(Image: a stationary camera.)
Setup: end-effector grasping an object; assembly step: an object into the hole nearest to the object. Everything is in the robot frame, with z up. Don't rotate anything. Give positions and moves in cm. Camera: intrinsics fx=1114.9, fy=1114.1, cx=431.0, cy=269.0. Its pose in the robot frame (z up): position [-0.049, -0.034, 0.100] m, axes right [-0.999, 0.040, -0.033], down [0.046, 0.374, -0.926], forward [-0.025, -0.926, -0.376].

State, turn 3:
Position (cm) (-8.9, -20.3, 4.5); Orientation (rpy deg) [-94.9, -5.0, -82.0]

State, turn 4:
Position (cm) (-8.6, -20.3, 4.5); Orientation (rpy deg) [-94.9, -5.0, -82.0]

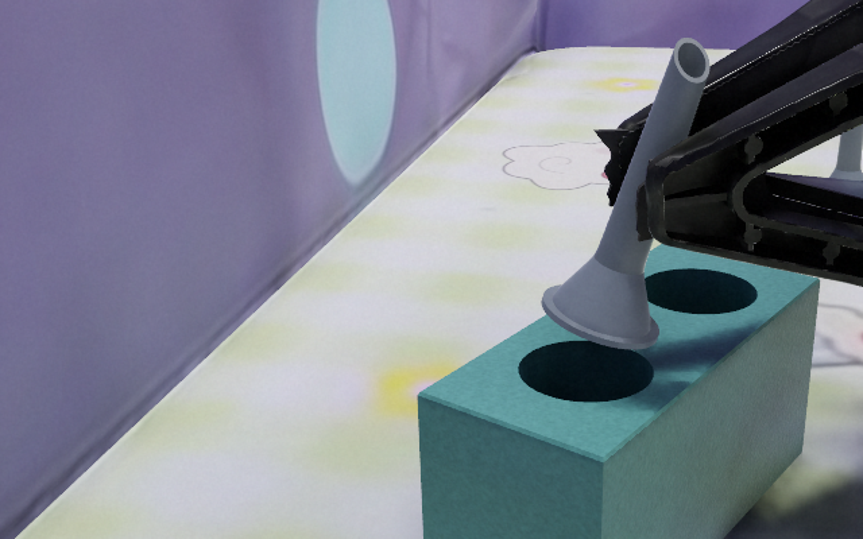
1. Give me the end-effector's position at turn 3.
(-8.9, -20.3, 4.5)

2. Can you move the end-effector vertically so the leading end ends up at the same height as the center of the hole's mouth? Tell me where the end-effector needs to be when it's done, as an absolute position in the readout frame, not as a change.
(-8.6, -20.3, 3.5)

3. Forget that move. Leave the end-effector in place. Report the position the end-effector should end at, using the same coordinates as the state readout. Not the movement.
(-8.6, -20.3, 4.5)

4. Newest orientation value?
[-94.9, -5.0, -82.0]
